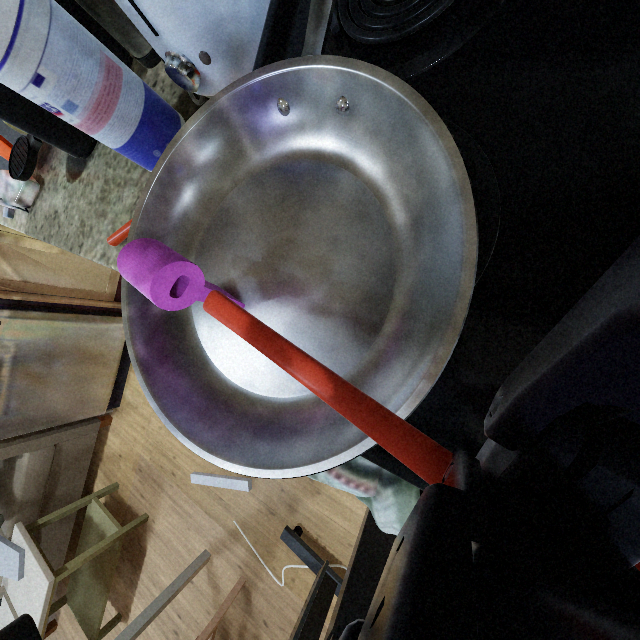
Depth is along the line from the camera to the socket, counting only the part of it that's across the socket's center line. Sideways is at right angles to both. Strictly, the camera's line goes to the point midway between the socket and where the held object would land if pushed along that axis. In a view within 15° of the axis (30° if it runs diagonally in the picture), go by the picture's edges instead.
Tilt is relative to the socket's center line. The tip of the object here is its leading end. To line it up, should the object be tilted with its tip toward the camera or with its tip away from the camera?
Tilt it 10° with its tip toward the camera.
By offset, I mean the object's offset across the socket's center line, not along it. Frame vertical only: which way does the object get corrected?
Toward the bottom
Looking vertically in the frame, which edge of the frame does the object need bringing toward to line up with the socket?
The bottom edge
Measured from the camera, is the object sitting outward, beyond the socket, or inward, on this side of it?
Outward
